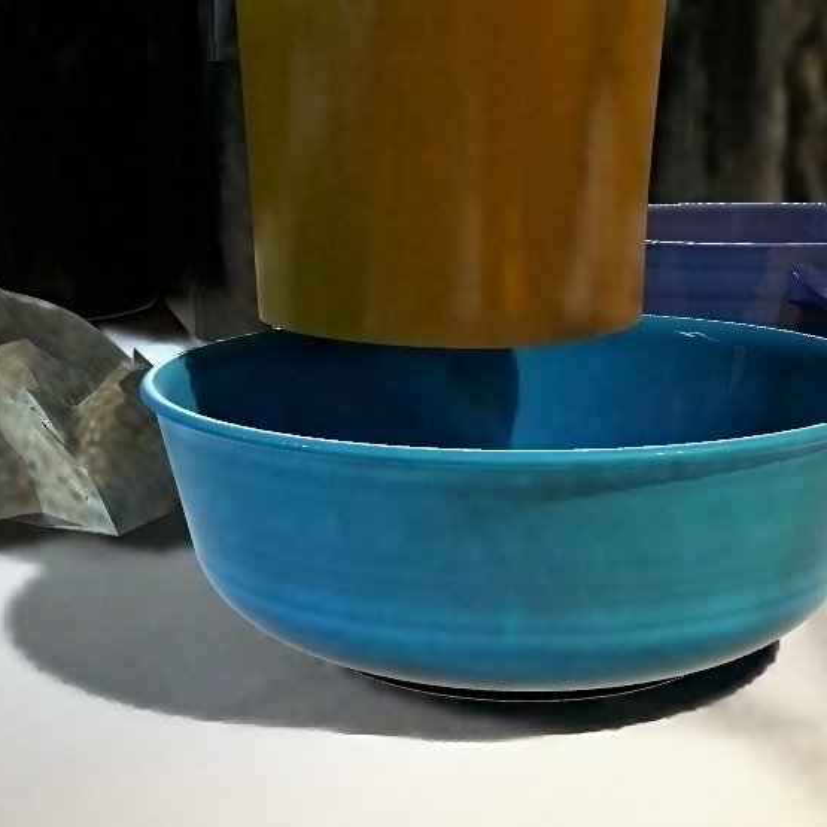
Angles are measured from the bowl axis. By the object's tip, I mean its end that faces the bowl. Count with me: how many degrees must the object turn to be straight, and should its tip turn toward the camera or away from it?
2 degrees, away from the camera.
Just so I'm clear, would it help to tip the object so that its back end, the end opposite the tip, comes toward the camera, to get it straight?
Yes
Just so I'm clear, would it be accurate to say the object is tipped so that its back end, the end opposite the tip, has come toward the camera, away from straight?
No
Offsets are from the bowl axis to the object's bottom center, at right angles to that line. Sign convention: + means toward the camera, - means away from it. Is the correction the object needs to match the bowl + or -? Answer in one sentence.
The correction is +.
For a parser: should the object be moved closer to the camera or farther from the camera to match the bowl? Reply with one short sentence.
It should be moved closer to the camera.
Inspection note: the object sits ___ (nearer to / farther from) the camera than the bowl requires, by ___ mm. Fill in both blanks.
Farther from, 21.9 mm
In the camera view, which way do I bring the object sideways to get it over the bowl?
To the right
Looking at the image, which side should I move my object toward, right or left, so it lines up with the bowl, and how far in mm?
Right, 11.1 mm
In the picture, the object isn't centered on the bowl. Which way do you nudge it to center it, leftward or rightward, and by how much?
Rightward, 11.1 mm
